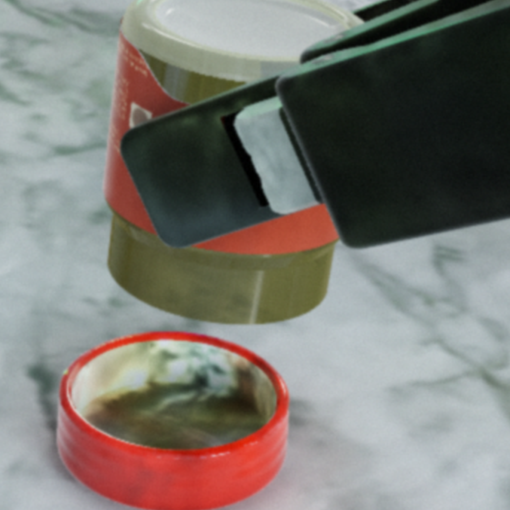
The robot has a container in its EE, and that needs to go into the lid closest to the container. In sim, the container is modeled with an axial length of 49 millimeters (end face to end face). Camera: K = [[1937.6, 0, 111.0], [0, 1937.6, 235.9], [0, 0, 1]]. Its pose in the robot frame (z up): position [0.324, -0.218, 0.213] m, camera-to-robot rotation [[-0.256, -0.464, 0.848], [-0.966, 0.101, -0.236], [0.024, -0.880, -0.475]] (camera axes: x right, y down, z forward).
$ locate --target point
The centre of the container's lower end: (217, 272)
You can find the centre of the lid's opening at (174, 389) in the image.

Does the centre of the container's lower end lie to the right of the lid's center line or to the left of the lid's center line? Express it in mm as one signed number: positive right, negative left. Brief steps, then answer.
Bottom at (217, 272), lid at (174, 389)
Gap along the axis ≈ 28.0 mm
Pushed straight in, it lands at (210, 401)
Its miss has a component of 36.4 px right
Scale that way ≈ 5.3 px/mm
Offset = 36.4 / 5.3 = 6.9 mm
=> 6.9
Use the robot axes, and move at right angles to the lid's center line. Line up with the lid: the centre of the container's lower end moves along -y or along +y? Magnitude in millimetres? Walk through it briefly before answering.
Move right ≈ -6.9 mm, along [-0.32, -0.95, 0.00]
Move to the far side ≈ 3.7 mm, along [0.95, -0.32, 0.00]
y: -6.9 × -0.95 + 3.7 × -0.32 = 5.4 mm
=> +y, 5.4 mm
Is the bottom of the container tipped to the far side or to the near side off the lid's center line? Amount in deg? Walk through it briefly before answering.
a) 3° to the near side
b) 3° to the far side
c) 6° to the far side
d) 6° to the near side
Bottom at (217, 272)
30 mm back along its center line: (239, 119)
If it were straight, that would be at (226, 121)
The difference has a component of 3.5 px to the far side
At about 2.41 px/mm, that's 3.5 / 2.41 = 1.5 mm
Its top leans asin(1.5 / 30) = 3° that way, so its bottom points to the near side
=> a
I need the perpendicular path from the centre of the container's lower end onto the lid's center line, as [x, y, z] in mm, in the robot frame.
[5.7, 5.3, 0.0]
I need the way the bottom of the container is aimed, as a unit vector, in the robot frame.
[-0.02, 0.09, -1.00]
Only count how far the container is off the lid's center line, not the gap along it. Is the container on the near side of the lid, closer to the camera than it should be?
Yes
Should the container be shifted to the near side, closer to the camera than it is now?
No
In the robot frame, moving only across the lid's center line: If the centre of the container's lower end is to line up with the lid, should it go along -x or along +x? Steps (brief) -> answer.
Move right ≈ -6.9 mm, along [-0.32, -0.95, 0.00]
Move to the far side ≈ 3.7 mm, along [0.95, -0.32, 0.00]
x: -6.9 × -0.32 + 3.7 × 0.95 = 5.7 mm
=> +x
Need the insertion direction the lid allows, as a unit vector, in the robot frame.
[0.00, 0.00, -1.00]
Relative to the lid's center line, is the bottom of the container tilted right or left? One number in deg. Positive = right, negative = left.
-4
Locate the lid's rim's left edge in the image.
(67, 383)
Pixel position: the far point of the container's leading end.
(218, 225)
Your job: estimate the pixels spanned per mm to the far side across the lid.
2.9
